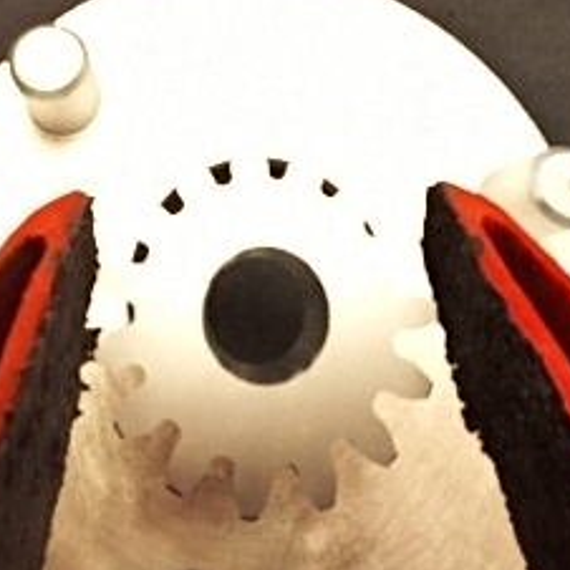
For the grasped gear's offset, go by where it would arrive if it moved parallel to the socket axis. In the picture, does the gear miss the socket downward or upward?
It misses downward in the picture.
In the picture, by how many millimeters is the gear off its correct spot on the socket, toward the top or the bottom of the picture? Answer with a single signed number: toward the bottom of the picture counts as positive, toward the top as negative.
+3.9 mm
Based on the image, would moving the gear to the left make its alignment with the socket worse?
Yes
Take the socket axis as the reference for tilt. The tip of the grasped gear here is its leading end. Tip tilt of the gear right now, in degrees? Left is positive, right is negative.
-4°
